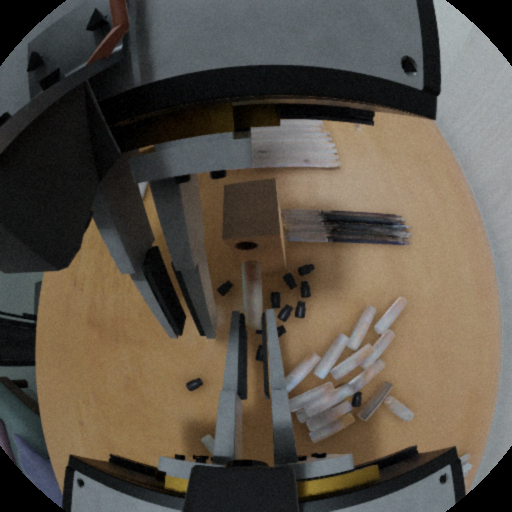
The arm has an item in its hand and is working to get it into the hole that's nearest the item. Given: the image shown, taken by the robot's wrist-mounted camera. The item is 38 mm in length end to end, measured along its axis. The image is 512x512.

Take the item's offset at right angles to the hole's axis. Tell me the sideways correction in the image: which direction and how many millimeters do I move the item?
Left, 2.4 mm
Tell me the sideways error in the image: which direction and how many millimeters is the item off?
Right, 2.4 mm
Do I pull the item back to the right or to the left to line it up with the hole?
left
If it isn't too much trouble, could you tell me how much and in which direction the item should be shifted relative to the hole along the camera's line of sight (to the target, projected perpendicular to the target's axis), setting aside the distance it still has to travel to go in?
5.5 mm toward the camera
